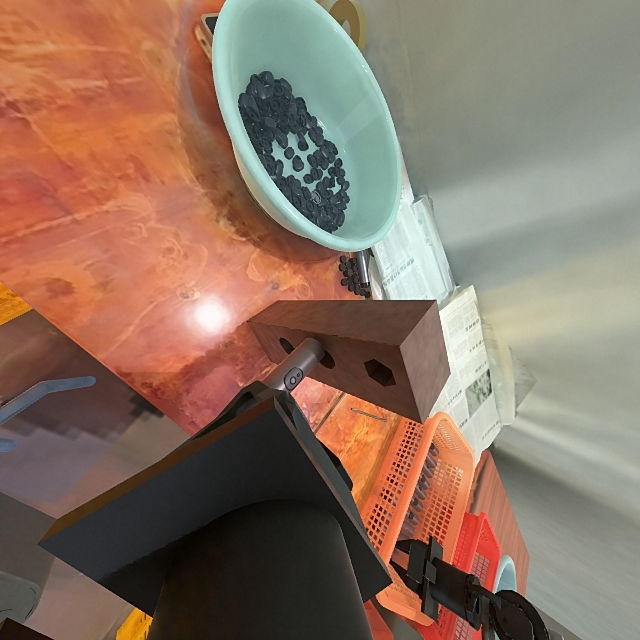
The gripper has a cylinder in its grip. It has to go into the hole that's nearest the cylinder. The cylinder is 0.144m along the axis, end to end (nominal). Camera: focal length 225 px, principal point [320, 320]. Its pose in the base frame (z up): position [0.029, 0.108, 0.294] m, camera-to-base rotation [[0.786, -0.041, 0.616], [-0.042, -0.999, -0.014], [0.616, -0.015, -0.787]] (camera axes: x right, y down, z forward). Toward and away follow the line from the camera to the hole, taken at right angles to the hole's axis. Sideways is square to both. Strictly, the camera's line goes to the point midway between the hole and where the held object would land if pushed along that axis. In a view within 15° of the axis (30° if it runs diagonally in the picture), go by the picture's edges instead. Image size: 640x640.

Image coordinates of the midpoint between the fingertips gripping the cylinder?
[261, 397]
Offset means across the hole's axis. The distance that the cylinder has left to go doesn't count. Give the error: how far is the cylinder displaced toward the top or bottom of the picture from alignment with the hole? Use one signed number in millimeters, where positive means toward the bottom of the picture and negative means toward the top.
-11.9 mm
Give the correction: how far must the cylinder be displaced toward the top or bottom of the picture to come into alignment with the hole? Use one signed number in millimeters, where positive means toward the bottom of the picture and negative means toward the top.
+11.9 mm
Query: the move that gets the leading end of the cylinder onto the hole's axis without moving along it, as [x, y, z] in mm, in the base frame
[7.7, -13.2, -2.8]
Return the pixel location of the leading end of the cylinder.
[314, 347]
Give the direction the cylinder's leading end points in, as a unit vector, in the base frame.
[0.86, 0.50, -0.12]
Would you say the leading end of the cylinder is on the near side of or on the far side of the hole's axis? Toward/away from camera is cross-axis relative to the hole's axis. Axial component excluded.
Near side
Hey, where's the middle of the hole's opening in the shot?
[323, 357]
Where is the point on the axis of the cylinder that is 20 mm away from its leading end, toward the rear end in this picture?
[300, 362]
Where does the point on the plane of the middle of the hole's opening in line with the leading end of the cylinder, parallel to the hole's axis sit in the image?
[318, 344]
